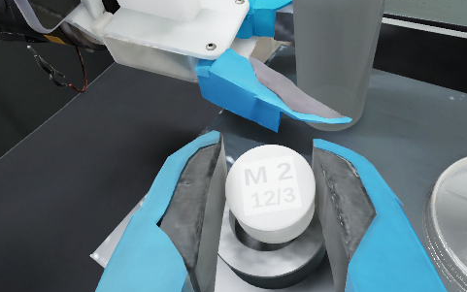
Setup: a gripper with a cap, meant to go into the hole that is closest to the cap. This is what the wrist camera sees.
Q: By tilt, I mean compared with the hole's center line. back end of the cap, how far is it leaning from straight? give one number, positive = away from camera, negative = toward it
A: -9°
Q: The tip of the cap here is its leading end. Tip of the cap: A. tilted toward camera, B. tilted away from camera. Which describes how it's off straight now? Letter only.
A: B
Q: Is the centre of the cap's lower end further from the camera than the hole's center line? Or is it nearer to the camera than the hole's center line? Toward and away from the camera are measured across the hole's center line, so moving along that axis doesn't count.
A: Nearer
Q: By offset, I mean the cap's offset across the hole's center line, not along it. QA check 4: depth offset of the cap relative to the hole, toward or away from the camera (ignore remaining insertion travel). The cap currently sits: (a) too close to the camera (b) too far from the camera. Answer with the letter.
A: a
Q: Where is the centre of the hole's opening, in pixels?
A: (267, 211)
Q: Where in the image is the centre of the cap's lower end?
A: (274, 201)
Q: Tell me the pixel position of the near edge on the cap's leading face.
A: (286, 241)
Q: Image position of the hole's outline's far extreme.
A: (258, 178)
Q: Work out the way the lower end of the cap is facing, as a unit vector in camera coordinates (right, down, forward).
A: [0.10, 0.45, 0.89]
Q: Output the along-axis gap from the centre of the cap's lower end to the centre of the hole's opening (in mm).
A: 13.1
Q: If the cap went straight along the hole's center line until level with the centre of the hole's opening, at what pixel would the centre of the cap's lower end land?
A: (276, 211)
